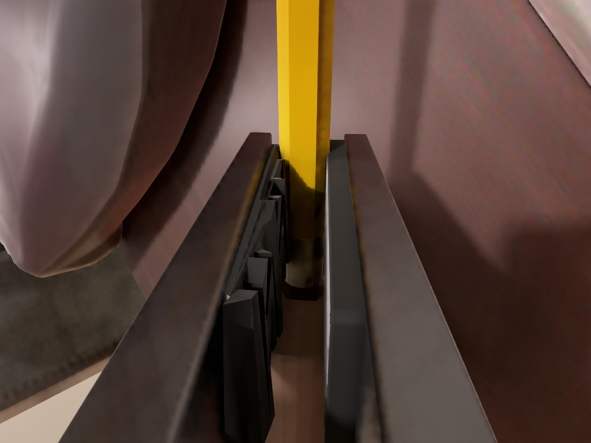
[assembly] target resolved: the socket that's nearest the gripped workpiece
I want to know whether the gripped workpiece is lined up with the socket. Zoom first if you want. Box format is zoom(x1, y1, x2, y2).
zoom(200, 130, 420, 350)
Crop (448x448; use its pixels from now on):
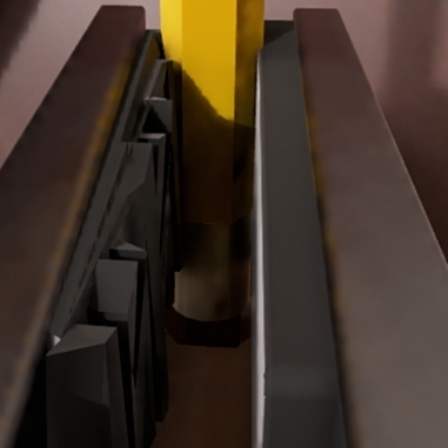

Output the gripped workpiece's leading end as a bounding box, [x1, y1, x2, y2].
[170, 275, 249, 321]

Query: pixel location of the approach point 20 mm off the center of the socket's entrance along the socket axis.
x=215, y=116

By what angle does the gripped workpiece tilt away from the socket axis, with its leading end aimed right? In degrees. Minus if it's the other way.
1

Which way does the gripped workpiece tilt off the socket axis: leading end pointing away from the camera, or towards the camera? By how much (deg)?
0 deg

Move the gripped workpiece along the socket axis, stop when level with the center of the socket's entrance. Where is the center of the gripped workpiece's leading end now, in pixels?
x=209, y=315

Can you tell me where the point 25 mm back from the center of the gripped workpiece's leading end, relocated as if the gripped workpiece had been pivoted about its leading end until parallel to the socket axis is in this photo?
x=216, y=35

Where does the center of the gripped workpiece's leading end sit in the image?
x=209, y=297

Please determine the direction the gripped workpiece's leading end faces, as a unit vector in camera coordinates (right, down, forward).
[0.00, 0.87, 0.49]

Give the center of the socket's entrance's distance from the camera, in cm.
8.9 cm

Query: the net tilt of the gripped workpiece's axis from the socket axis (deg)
1 deg
